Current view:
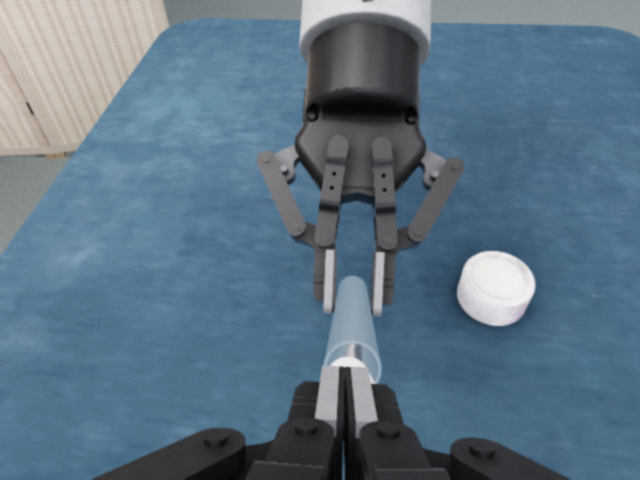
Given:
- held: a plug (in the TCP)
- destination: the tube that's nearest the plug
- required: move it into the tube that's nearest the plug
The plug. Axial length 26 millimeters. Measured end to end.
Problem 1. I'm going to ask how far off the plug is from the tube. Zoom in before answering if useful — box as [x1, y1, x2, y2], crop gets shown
[290, 320, 400, 430]
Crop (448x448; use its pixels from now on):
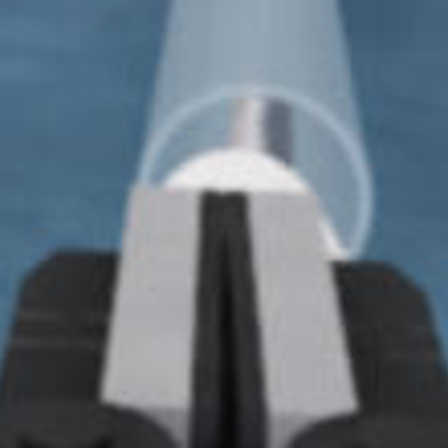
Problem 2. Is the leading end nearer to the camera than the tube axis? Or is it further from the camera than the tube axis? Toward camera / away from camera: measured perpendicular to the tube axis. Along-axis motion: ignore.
Further
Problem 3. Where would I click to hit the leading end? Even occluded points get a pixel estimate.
[235, 234]
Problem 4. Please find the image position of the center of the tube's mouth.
[254, 201]
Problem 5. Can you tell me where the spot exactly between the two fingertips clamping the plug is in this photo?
[222, 357]
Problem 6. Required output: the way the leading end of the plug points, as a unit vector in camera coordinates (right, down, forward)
[0.06, -0.03, 1.00]
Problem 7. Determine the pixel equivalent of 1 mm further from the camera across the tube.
11.1
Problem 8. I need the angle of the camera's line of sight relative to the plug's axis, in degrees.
17.1
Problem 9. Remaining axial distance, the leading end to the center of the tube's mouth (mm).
4.1 mm
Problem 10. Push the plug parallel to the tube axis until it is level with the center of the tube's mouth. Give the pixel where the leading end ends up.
[235, 219]
